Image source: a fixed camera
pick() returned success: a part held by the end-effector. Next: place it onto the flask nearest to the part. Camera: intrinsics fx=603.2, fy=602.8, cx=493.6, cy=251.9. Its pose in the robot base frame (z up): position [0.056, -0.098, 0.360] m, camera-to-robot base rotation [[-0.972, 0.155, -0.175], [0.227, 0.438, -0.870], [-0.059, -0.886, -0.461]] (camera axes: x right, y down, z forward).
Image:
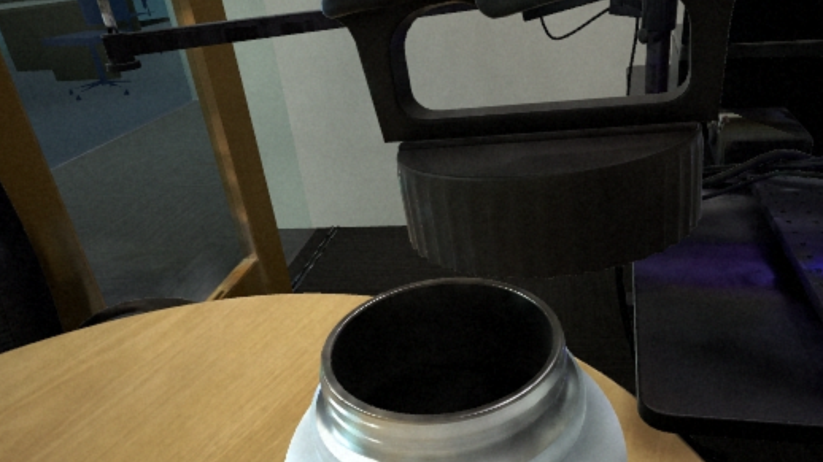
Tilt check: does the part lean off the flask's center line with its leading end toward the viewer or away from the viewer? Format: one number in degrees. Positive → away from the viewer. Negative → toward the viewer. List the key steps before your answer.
Leading end at (551, 216)
30 mm back along its center line: (539, 89)
If it were straight, that would be at (549, 91)
The difference has a component of 2.5 px away from the viewer
At about 1.11 px/mm, that's 2.5 / 1.11 = 2.3 mm
Its back end leans asin(2.3 / 30) = 4° that way, so its leading end points toward the viewer
So: -4
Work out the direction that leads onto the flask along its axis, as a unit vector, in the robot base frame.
[0.00, 0.00, -1.00]
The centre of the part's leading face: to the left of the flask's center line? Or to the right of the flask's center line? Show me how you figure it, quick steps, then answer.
Leading end at (551, 216), flask at (443, 336)
Gap along the axis ≈ 23.8 mm
Pushed straight on, it lands at (552, 300)
Its miss has a component of 111.0 px to the right
Scale that way ≈ 4.01 px/mm
Offset = 111.0 / 4.01 = 27.7 mm
So: right
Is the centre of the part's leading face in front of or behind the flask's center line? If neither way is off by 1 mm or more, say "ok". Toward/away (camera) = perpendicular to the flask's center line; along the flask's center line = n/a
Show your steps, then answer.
Leading end at (551, 216), flask at (443, 336)
Gap along the axis ≈ 23.8 mm
Pushed straight on, it lands at (552, 300)
Its miss has a component of 28.4 px away from the viewer
Scale that way ≈ 2.23 px/mm
Offset = 28.4 / 2.23 = 12.7 mm
So: behind
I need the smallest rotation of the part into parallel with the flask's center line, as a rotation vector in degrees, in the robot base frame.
[-5, -3, 0]
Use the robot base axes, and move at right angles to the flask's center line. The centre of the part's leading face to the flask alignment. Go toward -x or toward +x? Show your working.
Move to the right ≈ -27.7 mm, along [-0.98, 0.20, 0.00]
Move away from the viewer ≈ -12.7 mm, along [-0.20, -0.98, 0.00]
x: -27.7 × -0.98 + -12.7 × -0.2 = 29.7 mm
So: +x
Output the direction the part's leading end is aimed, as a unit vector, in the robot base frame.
[-0.05, 0.09, -1.00]
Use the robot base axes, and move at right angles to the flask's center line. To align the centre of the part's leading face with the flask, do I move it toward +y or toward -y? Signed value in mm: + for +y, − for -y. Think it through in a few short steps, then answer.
Move to the right ≈ -27.7 mm, along [-0.98, 0.20, 0.00]
Move away from the viewer ≈ -12.7 mm, along [-0.20, -0.98, 0.00]
y: -27.7 × 0.2 + -12.7 × -0.98 = 6.9 mm
So: 6.9
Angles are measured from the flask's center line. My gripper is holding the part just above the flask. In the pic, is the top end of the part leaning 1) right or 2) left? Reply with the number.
2
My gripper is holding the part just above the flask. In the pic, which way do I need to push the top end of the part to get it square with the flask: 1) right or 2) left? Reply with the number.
1
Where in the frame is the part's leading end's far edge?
(539, 177)
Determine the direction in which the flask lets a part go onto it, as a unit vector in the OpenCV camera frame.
[0.06, 0.89, 0.46]
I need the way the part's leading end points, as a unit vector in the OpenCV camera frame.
[0.12, 0.91, 0.39]
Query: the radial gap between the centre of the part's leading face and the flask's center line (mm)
30.5
